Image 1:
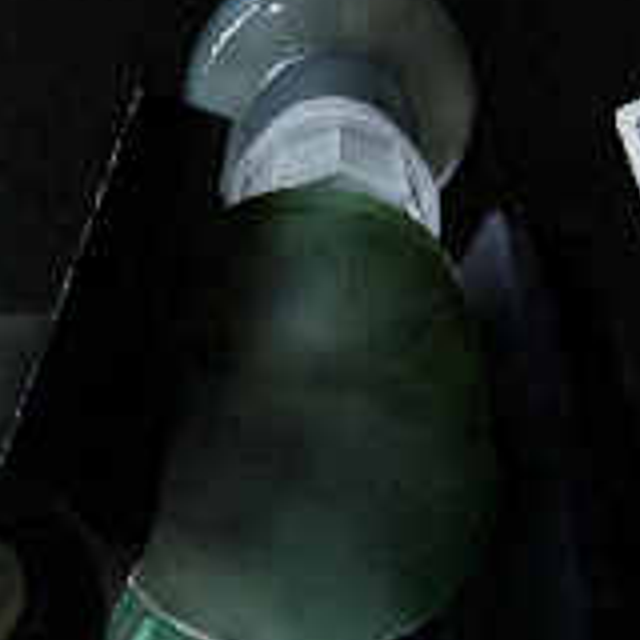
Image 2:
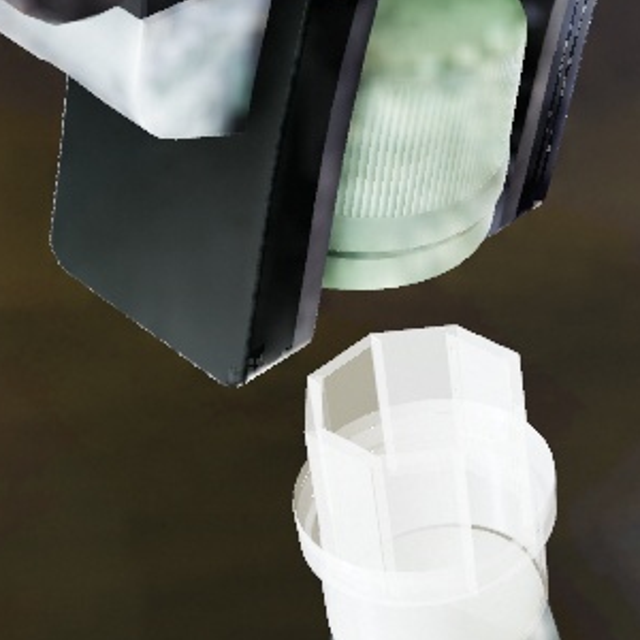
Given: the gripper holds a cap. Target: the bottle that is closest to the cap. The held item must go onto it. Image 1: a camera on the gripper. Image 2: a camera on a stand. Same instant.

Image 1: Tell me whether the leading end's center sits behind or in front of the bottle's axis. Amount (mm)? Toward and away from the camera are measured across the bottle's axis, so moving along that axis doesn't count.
3 mm in front
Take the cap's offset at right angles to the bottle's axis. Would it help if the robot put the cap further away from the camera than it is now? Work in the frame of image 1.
Yes
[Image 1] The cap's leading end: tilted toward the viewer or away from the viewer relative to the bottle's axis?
Toward
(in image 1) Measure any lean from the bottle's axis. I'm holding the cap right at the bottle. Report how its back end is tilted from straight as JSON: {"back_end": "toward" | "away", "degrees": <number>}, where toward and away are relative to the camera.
{"back_end": "away", "degrees": 13}
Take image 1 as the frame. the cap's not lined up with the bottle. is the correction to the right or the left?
to the right
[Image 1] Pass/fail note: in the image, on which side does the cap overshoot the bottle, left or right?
Left
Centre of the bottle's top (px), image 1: (333, 255)
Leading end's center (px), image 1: (311, 318)
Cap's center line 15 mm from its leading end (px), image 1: (306, 463)
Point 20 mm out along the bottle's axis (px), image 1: (335, 348)
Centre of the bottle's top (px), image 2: (414, 392)
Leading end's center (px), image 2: (344, 196)
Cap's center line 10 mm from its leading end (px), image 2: (356, 97)
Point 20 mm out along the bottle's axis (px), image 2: (393, 206)
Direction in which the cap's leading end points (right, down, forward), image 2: [-0.22, 0.82, 0.53]
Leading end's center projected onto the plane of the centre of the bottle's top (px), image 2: (371, 401)
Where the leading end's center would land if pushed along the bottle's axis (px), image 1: (315, 223)
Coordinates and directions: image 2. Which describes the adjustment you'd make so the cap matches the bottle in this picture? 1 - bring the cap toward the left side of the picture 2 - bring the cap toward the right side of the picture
2
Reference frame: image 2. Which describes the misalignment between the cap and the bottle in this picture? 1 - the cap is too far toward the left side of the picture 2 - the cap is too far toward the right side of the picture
1
